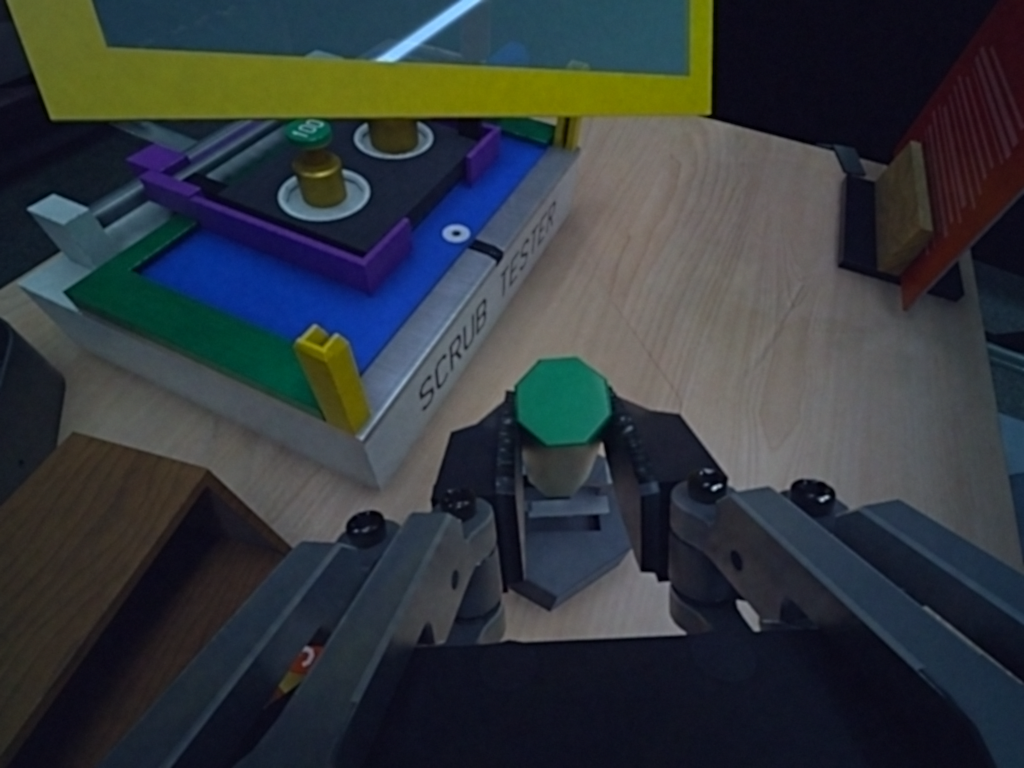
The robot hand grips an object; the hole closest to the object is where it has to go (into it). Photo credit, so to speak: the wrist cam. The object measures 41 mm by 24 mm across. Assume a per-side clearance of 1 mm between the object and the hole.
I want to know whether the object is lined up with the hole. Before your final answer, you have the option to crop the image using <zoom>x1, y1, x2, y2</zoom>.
<zoom>340, 100, 810, 570</zoom>
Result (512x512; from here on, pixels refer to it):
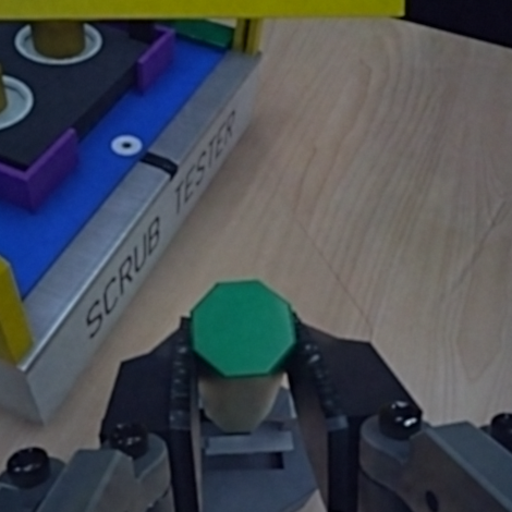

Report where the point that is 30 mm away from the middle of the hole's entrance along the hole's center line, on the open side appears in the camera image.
(239, 407)

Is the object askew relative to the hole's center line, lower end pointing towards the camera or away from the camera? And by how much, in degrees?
17° away

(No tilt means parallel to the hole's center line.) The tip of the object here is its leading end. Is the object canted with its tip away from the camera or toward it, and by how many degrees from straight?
Tip away from the camera, 17°

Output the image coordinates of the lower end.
(236, 422)

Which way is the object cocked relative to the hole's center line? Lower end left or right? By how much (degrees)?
2° right

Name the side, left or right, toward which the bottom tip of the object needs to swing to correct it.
left

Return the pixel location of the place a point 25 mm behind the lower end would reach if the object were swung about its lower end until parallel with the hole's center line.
(245, 392)

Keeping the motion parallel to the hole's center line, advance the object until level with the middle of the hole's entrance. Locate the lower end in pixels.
(231, 440)

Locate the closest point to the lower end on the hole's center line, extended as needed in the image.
(234, 421)

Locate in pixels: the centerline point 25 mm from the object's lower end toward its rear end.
(237, 410)

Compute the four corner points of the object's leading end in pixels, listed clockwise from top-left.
(182, 395), (286, 388), (293, 451), (185, 457)

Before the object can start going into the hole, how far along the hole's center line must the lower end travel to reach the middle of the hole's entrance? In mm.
17.3 mm
